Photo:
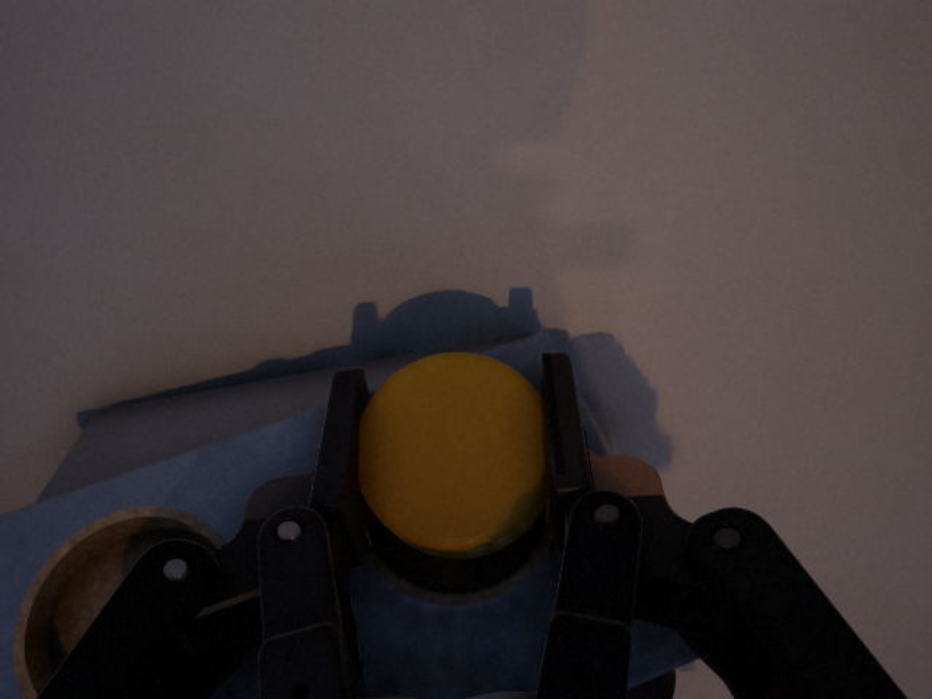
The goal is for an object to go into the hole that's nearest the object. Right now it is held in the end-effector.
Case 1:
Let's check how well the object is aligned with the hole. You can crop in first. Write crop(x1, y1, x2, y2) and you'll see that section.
crop(280, 260, 690, 670)
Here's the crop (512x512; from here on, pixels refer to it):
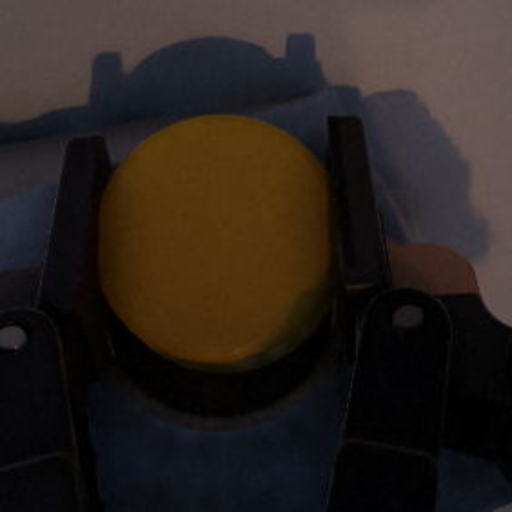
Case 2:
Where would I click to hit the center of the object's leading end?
(225, 253)
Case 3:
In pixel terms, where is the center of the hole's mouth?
(218, 294)
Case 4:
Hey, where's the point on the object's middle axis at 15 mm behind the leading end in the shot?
(217, 231)
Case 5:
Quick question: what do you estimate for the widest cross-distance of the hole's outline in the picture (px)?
236 px
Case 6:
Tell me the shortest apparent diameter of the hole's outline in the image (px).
229 px
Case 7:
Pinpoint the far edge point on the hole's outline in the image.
(213, 186)
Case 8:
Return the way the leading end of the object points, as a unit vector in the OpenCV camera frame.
[0.08, 0.39, 0.92]
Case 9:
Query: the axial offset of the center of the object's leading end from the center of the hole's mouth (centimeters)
0.5 cm
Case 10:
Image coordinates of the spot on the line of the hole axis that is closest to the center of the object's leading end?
(218, 286)
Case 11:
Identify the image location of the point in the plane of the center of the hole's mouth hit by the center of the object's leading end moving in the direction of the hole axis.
(225, 263)
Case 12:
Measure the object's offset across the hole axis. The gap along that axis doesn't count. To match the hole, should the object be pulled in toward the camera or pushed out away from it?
Pulled in
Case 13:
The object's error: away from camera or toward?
Away from the camera.
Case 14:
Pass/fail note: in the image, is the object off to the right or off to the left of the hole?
Off to the right
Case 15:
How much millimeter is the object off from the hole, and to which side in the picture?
2 mm to the right
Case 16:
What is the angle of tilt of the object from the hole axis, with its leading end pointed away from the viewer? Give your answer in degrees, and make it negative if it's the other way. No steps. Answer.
+5
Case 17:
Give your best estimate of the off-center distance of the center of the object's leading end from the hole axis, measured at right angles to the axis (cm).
0.6 cm
